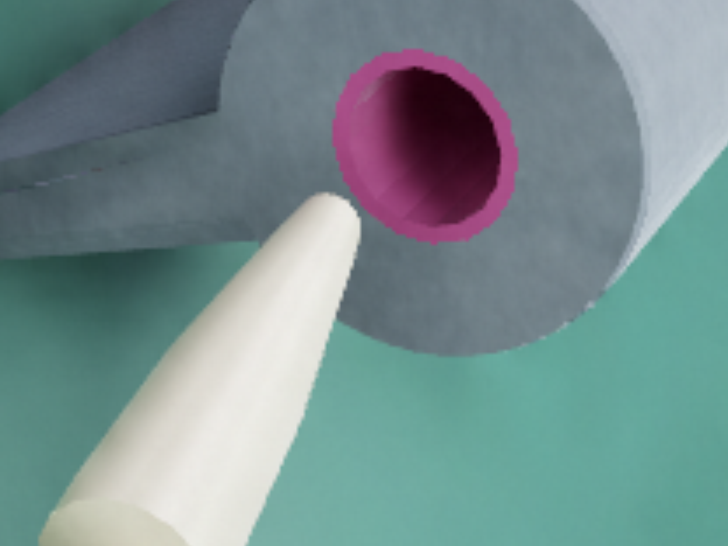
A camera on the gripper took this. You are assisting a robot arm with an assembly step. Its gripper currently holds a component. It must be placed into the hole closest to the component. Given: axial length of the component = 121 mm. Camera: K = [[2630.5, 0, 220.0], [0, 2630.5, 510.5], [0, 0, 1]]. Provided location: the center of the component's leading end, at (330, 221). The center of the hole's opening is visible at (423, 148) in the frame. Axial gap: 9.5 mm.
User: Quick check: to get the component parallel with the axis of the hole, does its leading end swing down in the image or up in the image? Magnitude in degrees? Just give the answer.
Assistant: 8° down

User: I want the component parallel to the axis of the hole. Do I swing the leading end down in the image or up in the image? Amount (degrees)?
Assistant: 8° down

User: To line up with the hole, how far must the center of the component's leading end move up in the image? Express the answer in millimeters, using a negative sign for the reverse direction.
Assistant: -0.1

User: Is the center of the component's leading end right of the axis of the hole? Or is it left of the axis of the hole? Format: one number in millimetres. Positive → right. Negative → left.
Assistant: -0.4

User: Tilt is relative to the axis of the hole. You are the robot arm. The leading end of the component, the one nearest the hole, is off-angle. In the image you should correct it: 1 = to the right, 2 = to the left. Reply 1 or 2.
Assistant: 1

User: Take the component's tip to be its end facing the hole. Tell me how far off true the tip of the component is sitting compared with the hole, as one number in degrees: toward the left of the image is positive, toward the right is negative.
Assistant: 6°
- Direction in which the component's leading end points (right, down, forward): [0.32, -0.59, 0.74]
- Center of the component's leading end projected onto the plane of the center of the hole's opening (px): (414, 144)
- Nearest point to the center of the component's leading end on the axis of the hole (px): (340, 225)
